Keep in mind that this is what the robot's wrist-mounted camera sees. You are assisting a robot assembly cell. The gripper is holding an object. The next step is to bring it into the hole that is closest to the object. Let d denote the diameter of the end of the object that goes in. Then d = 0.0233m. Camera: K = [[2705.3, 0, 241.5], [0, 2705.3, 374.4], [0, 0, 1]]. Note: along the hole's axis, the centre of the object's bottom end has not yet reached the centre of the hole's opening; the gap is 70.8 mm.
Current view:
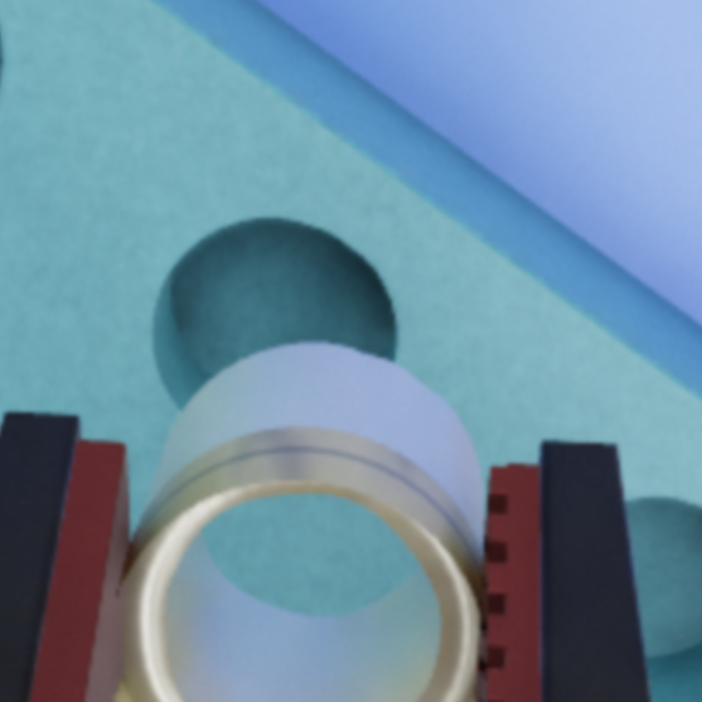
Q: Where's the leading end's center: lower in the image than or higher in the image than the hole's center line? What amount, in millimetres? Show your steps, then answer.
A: Leading end at (319, 498), hole at (274, 337)
Gap along the axis ≈ 70.8 mm
Pushed straight in, it lands at (355, 267)
Its miss has a component of 72.2 px toward the top of the picture
Scale that way ≈ 10.04 px/mm
Offset = 72.2 / 10.04 = 7.2 mm
Answer: 7.2 mm higher
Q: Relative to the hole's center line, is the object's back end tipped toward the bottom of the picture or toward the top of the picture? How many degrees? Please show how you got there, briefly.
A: Leading end at (319, 498)
30 mm back along its center line: (296, 660)
If it were straight, that would be at (294, 654)
The difference has a component of 5.7 px toward the bottom of the picture
At about 15.46 px/mm, that's 5.7 / 15.46 = 0.4 mm
Its back end leans asin(0.4 / 30) = 1° that way, so its leading end points toward the top of the picture
Answer: 1 degree down
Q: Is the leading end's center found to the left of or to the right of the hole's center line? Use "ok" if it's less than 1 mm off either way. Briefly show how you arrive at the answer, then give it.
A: Leading end at (319, 498), hole at (274, 337)
Gap along the axis ≈ 70.8 mm
Pushed straight in, it lands at (355, 267)
Its miss has a component of 80.3 px right
Scale that way ≈ 10.34 px/mm
Offset = 80.3 / 10.34 = 7.8 mm
Answer: Right
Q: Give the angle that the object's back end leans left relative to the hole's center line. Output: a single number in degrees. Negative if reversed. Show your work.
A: Leading end at (319, 498)
30 mm back along its center line: (296, 660)
If it were straight, that would be at (294, 654)
The difference has a component of 1.3 px right
At about 16.53 px/mm, that's 1.3 / 16.53 = 0.1 mm
Its back end leans asin(0.1 / 30) = 0° that way
Answer: 0
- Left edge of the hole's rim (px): (151, 335)
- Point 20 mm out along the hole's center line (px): (259, 394)
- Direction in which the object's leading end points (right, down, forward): [0.07, -0.28, 0.96]
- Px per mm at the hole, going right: 10.3
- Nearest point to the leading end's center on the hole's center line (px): (210, 590)
